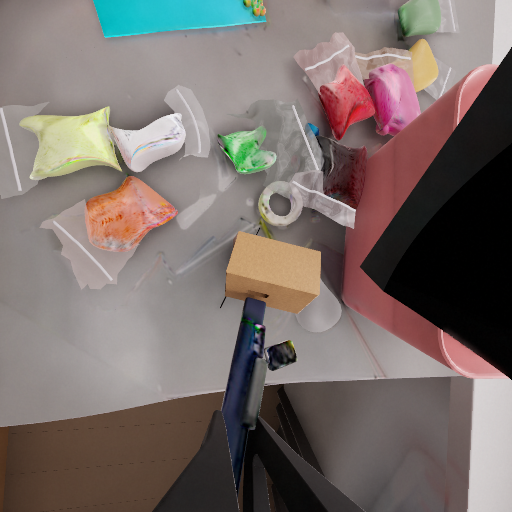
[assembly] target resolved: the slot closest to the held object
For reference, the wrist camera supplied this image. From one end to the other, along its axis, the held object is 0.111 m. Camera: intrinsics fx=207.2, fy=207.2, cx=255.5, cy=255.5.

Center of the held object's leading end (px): x=255, y=300
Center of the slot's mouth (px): x=257, y=294
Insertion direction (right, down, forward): [0.19, -0.82, 0.54]
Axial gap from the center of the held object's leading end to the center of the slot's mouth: 3 mm
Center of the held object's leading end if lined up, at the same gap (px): x=256, y=298
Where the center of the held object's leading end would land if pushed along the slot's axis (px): x=256, y=295

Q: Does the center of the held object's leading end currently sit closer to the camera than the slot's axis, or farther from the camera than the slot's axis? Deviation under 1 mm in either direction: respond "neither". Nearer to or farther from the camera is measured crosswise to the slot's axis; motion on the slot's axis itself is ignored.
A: Farther

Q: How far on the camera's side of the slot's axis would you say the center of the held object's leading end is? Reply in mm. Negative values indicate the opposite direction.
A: -3

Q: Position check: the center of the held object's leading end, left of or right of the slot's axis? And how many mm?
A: 0 mm

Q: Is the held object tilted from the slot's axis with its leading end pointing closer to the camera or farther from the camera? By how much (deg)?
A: Farther, 3.0°

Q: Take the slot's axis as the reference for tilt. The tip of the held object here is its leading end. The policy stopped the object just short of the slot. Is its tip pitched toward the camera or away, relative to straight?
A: Its tip is pitched away from the camera.

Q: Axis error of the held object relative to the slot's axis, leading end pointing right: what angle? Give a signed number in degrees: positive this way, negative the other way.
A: -0.1
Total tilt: 3.0°
